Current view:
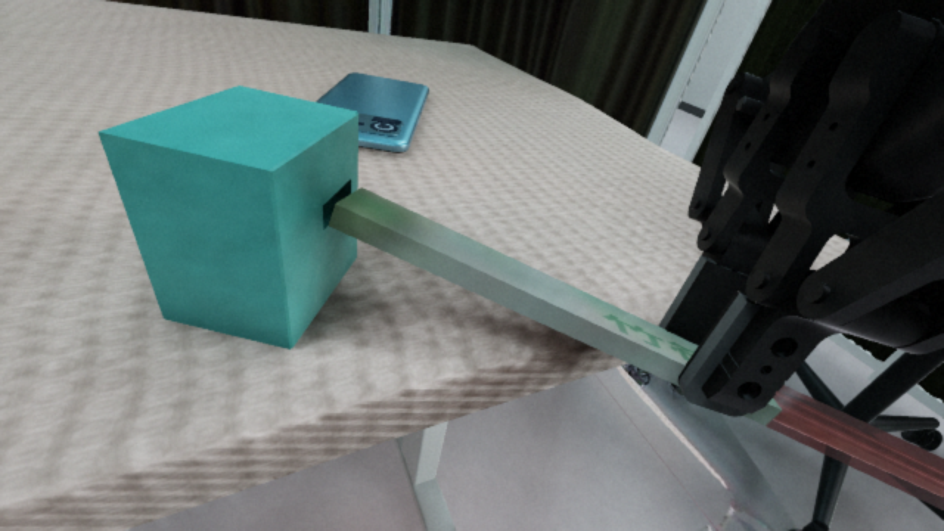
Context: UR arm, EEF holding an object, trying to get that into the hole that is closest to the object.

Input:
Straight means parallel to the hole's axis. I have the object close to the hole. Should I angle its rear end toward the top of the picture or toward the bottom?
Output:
Top
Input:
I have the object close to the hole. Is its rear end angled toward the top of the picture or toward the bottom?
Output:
Bottom
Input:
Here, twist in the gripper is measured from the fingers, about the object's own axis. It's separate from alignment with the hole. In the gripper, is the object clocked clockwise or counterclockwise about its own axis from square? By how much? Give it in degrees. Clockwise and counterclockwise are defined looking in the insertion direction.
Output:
counterclockwise, 0.2°
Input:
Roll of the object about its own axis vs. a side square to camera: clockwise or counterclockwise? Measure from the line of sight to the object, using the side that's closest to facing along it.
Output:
counterclockwise
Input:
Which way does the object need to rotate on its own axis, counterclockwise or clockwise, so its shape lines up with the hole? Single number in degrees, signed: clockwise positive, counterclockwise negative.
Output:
-9.9
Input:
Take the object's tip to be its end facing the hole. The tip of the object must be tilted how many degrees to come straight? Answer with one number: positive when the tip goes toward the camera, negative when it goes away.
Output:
-5.1°
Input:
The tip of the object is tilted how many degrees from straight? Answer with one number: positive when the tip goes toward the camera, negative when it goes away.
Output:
+5.1°
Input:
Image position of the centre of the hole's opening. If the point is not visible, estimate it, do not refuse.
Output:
(338, 202)
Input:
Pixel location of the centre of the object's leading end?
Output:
(345, 205)
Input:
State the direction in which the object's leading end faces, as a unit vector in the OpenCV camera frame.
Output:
[-0.91, -0.42, -0.07]
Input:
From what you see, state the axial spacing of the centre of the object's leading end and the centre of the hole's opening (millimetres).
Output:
3 mm
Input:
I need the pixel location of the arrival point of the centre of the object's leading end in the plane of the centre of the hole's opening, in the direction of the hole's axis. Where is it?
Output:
(336, 203)
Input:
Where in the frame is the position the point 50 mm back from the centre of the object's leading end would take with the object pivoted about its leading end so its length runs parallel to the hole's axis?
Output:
(495, 239)
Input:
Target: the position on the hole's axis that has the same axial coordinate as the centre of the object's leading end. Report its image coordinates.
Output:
(346, 204)
